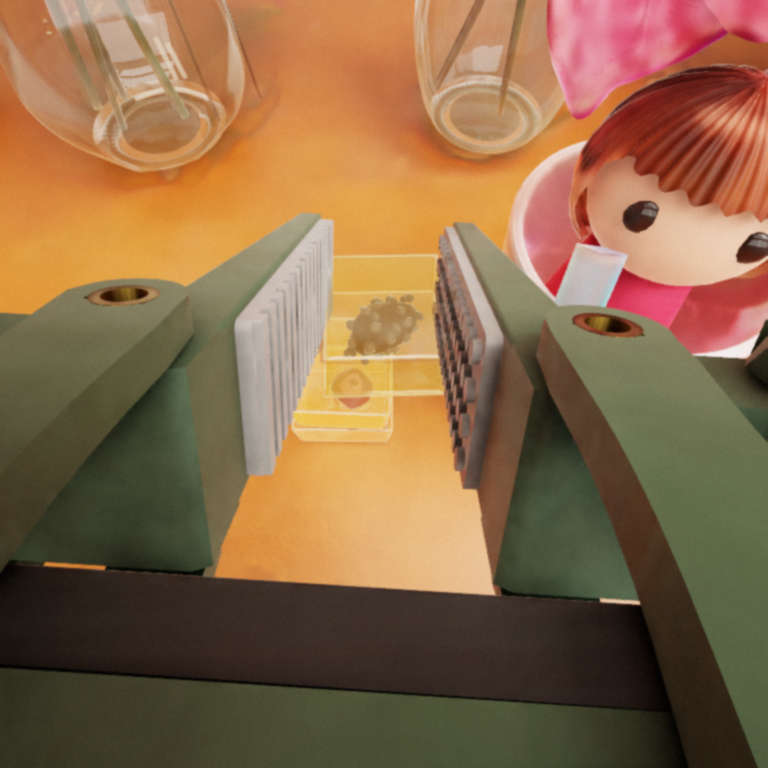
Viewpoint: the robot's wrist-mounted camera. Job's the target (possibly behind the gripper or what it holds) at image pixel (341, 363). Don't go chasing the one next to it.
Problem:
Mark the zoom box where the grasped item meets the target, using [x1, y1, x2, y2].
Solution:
[180, 190, 500, 510]
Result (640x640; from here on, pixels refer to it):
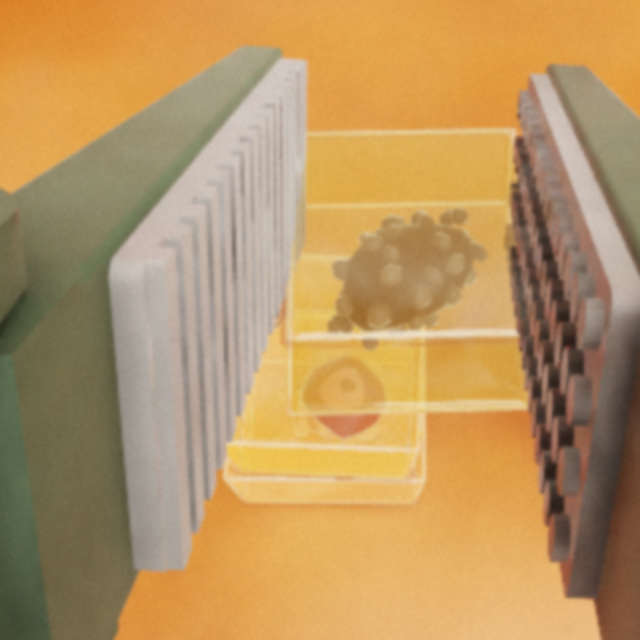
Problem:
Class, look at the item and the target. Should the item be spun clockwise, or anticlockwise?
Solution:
clockwise
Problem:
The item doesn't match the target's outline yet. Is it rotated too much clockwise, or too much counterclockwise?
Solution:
It's rotated too much counterclockwise.
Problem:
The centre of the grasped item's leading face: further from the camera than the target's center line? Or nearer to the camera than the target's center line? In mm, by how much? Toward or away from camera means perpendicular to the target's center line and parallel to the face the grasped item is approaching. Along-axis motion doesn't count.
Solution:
Nearer, 5.1 mm
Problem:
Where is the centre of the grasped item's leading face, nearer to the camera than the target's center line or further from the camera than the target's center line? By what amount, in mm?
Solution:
Nearer, 5.1 mm
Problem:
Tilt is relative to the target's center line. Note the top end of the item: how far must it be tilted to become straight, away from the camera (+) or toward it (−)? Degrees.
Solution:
-4°
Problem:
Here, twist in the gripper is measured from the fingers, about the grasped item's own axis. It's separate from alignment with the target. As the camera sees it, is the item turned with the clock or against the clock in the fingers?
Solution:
against
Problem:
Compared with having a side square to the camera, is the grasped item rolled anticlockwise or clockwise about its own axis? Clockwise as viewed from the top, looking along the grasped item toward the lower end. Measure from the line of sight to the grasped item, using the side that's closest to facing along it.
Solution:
Anticlockwise
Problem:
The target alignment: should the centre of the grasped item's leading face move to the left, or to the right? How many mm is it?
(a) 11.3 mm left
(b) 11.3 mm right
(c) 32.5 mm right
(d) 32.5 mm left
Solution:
a
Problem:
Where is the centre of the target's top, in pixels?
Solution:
(323, 346)
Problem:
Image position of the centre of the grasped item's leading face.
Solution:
(405, 303)
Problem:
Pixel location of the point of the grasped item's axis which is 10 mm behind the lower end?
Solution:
(406, 256)
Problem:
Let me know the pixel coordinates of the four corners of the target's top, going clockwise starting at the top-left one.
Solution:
(233, 249), (428, 257), (421, 453), (209, 444)
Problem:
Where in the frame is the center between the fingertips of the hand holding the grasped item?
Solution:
(408, 164)
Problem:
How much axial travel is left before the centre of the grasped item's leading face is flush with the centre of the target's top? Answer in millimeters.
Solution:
21.2 mm
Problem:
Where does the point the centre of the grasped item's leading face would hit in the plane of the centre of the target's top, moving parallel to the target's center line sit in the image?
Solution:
(402, 374)
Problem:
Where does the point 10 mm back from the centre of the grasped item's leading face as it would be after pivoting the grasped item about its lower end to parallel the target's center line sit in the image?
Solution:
(406, 261)
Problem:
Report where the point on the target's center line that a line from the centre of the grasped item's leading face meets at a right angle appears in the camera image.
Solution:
(314, 272)
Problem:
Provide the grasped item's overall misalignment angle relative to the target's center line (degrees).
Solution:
4 deg
